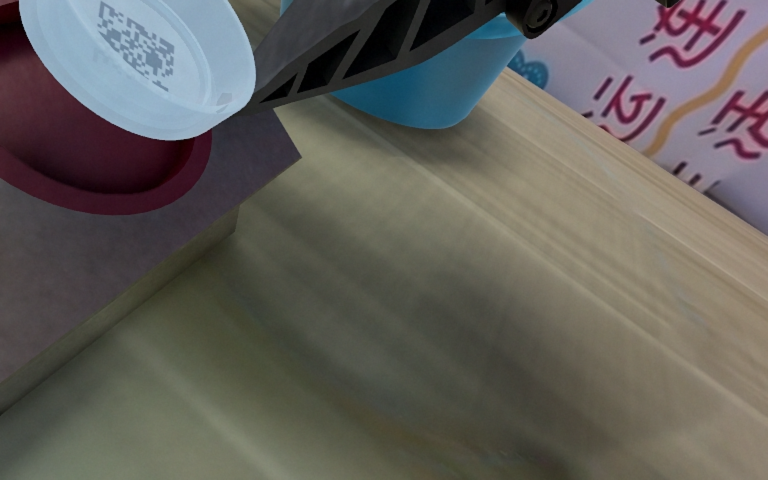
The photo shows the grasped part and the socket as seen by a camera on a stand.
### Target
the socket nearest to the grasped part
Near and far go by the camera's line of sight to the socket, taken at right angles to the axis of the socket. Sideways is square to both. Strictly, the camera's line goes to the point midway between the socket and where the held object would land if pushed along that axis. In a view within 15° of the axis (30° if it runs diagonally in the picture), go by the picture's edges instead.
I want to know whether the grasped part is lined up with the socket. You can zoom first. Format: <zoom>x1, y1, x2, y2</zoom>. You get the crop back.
<zoom>0, 0, 320, 320</zoom>
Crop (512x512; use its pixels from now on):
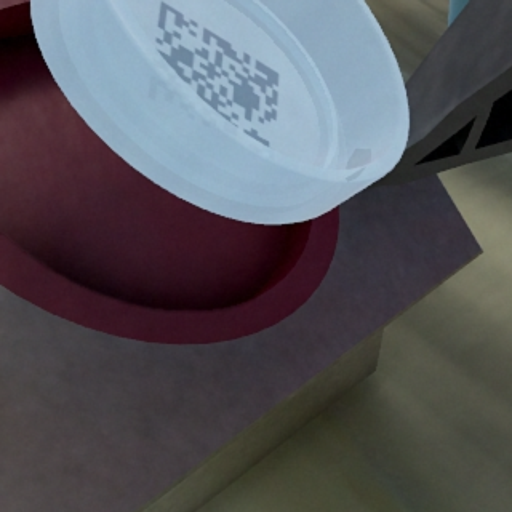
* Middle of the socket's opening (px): [161, 160]
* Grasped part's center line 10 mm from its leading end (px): [267, 41]
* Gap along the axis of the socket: 11.0 mm
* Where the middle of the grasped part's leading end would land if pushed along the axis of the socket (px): [177, 130]

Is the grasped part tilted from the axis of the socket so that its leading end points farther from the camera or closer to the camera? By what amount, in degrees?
8° closer

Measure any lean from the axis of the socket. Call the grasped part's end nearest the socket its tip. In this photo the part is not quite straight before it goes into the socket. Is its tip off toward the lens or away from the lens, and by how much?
Toward the lens, 8°

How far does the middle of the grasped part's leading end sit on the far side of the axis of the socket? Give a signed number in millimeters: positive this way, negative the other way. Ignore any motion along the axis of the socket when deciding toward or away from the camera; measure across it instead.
4.7

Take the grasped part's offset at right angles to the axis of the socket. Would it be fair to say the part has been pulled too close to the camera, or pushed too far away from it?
pushed
